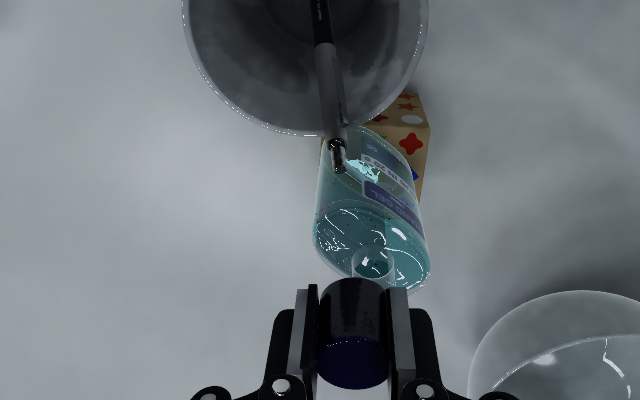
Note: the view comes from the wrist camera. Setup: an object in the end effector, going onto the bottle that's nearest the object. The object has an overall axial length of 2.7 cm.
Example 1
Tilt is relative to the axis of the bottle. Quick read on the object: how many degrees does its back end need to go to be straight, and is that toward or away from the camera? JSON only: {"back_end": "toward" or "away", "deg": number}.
{"back_end": "toward", "deg": 6}

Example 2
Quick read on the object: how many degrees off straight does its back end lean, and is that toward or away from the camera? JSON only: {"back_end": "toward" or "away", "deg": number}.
{"back_end": "away", "deg": 6}

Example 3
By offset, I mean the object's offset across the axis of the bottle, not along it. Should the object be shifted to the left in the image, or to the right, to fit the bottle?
It should be shifted to the right.

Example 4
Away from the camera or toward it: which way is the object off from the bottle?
away

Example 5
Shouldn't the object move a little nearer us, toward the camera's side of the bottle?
Yes
